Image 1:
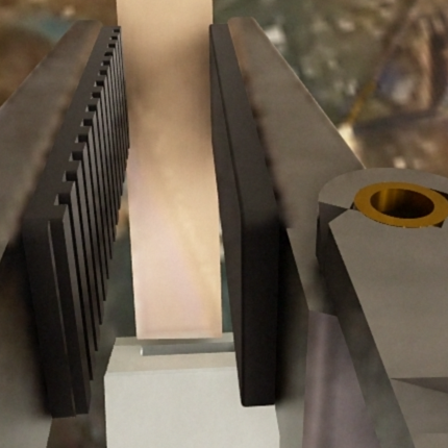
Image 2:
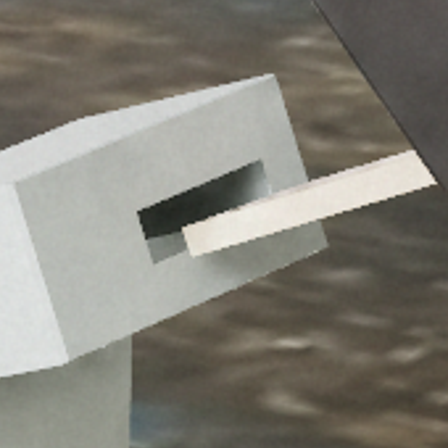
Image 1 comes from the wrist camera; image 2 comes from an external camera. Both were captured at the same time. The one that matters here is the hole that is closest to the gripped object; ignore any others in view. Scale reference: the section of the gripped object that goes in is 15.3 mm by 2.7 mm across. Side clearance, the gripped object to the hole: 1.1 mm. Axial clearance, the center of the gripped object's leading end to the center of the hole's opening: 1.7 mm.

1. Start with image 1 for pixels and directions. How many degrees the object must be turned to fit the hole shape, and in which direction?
2° counterclockwise

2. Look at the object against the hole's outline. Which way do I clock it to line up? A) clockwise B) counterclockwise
B

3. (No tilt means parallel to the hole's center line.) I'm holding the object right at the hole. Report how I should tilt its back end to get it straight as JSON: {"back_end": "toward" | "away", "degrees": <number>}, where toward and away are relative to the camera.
{"back_end": "away", "degrees": 3}

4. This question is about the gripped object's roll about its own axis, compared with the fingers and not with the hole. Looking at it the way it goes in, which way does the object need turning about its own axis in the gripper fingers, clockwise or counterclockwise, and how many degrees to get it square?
2° counterclockwise

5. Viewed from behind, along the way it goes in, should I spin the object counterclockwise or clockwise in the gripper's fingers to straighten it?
counterclockwise

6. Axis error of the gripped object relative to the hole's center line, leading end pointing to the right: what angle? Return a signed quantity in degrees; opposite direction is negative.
1

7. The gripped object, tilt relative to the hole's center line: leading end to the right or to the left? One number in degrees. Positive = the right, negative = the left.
1

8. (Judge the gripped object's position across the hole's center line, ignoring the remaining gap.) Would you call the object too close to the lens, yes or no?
No

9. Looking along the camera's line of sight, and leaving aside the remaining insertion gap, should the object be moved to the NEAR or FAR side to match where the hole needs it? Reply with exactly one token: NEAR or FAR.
NEAR
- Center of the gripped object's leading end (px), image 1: (180, 336)
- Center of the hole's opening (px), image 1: (190, 348)
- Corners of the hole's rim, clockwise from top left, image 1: (141, 345), (239, 341), (241, 351), (140, 356)
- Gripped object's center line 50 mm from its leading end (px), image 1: (169, 54)
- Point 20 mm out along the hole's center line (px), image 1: (188, 238)
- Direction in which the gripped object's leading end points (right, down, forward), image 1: [0.02, 0.98, 0.17]
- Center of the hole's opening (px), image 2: (207, 211)
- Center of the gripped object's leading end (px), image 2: (241, 222)
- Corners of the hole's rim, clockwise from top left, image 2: (136, 211), (261, 158), (277, 210), (153, 264)
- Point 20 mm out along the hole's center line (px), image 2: (373, 174)
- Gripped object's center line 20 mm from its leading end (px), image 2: (405, 172)
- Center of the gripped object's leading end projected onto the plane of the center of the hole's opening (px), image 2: (227, 225)
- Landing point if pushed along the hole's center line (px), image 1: (180, 345)
